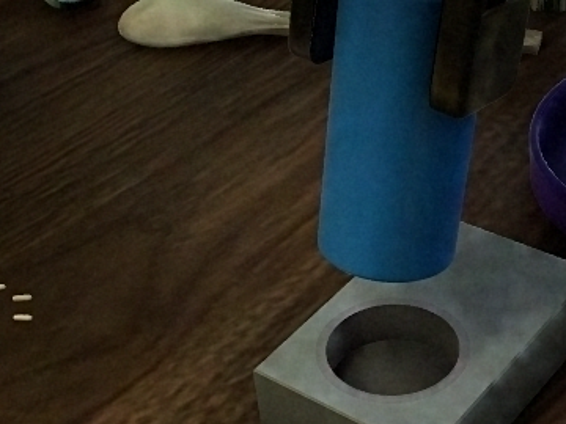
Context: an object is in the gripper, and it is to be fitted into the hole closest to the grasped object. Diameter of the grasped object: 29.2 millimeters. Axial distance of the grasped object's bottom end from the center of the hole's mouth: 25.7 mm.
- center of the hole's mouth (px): (392, 348)
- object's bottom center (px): (385, 249)
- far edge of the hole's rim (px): (390, 304)
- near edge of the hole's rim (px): (394, 395)
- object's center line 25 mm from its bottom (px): (398, 142)
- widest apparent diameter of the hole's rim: 134 px
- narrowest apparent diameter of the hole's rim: 91 px
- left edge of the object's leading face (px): (317, 244)
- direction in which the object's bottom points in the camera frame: [-0.04, 0.85, 0.53]
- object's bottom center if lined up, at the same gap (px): (387, 259)
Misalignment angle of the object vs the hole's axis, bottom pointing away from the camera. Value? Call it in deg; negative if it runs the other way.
-9
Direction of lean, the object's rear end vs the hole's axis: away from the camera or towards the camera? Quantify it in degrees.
9° away
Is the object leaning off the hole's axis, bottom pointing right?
no
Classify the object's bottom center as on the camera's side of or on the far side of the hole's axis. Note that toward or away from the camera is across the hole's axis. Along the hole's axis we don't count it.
far side
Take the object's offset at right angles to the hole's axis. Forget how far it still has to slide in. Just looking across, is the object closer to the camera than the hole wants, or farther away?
farther away
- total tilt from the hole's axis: 12°
